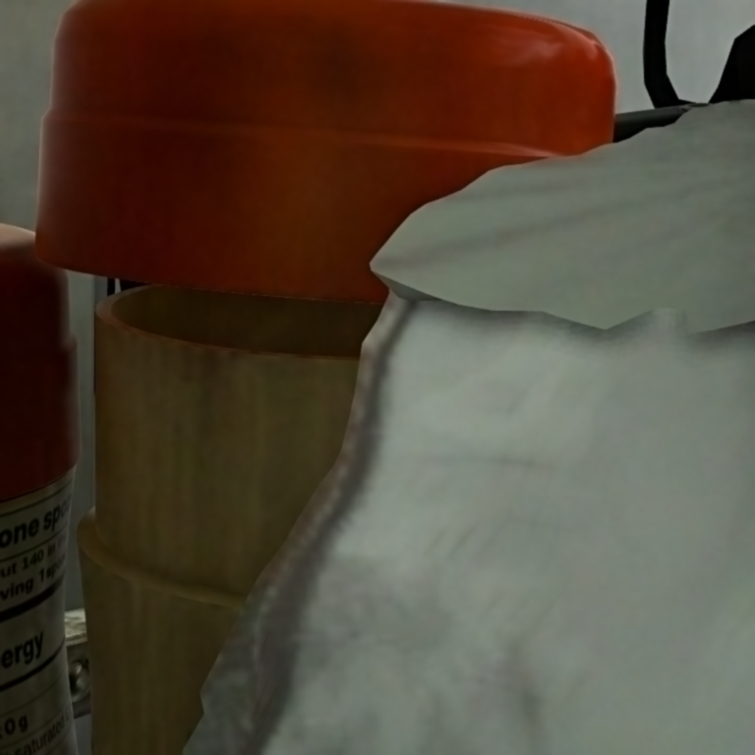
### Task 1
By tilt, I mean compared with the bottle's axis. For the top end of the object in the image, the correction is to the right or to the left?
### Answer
left
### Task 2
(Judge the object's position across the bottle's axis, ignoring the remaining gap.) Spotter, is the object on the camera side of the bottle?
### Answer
Yes
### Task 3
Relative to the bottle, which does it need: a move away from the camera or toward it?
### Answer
away
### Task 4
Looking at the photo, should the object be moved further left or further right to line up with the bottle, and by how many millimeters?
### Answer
Further right, 4 mm
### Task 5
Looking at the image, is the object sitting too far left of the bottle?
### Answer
Yes
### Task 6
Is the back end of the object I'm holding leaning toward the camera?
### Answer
No.
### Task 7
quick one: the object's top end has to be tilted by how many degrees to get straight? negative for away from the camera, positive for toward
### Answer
+4°
